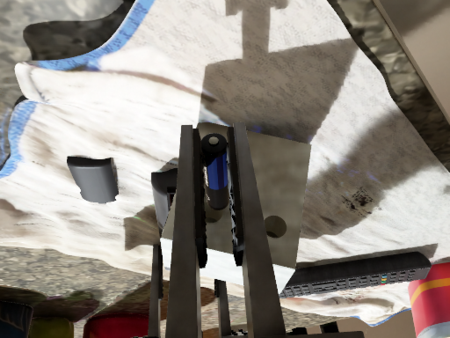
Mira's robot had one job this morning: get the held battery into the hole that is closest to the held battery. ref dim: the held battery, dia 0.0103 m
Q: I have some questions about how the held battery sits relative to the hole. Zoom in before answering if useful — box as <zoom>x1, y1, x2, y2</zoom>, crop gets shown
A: <zoom>160, 150, 270, 260</zoom>
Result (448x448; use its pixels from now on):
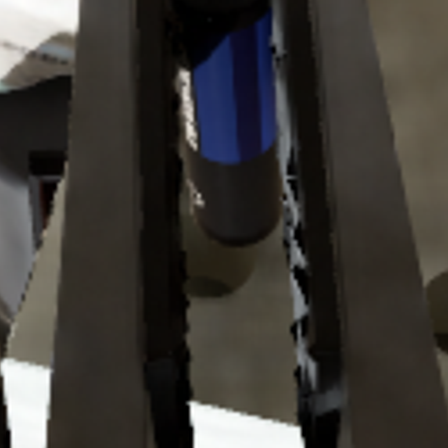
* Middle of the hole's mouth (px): (207, 253)
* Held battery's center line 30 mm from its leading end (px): (225, 53)
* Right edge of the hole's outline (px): (256, 258)
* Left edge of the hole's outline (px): (158, 247)
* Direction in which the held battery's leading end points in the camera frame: [0.03, 0.58, 0.81]
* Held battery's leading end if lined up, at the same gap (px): (210, 225)
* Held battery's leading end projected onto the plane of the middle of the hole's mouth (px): (234, 239)
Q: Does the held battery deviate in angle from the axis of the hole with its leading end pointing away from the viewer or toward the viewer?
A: Toward
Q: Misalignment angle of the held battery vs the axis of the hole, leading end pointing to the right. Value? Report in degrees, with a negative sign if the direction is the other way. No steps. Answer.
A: 6
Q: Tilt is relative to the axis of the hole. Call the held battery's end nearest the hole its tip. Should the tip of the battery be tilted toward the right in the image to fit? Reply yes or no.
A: no
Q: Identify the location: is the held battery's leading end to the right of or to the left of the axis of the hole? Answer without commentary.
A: Right
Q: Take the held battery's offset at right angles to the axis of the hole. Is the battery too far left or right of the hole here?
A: right
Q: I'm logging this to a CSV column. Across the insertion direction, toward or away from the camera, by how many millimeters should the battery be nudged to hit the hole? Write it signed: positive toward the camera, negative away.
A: 2.1
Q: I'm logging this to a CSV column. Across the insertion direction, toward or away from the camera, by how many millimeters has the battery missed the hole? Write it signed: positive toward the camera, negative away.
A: -2.1
